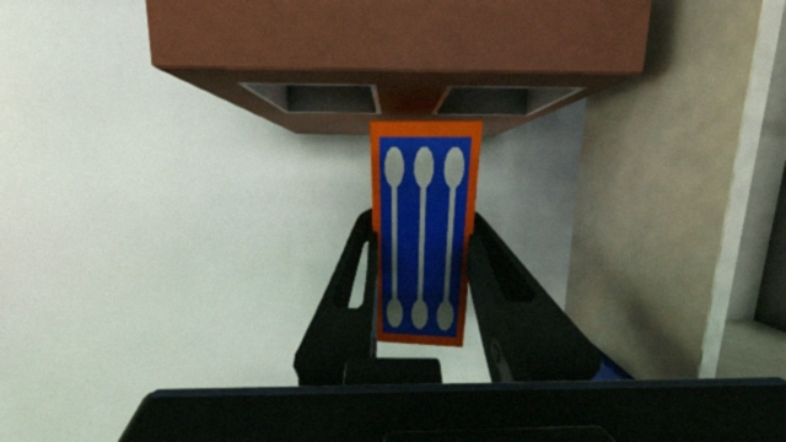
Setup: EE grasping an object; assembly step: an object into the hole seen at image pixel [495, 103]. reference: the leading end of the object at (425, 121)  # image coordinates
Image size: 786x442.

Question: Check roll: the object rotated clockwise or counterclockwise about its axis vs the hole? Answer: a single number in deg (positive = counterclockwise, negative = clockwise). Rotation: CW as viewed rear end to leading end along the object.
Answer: 5.4

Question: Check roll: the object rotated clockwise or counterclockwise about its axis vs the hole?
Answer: counterclockwise

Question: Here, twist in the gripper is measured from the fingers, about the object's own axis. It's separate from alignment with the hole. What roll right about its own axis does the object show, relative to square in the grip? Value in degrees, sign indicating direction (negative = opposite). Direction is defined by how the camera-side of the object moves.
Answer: -6.6

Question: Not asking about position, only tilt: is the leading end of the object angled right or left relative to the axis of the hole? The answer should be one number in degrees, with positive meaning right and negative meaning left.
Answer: 1.1

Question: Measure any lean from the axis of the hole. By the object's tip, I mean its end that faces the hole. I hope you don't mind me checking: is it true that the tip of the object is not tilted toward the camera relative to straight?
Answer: No
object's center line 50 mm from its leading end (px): (421, 244)
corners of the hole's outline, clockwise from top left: (452, 87), (578, 89), (525, 115), (435, 113)
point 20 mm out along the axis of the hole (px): (491, 159)
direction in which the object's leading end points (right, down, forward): [0.00, -0.95, -0.31]
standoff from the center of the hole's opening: 6.1 mm
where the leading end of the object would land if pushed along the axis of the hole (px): (425, 103)
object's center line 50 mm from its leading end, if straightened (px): (421, 251)
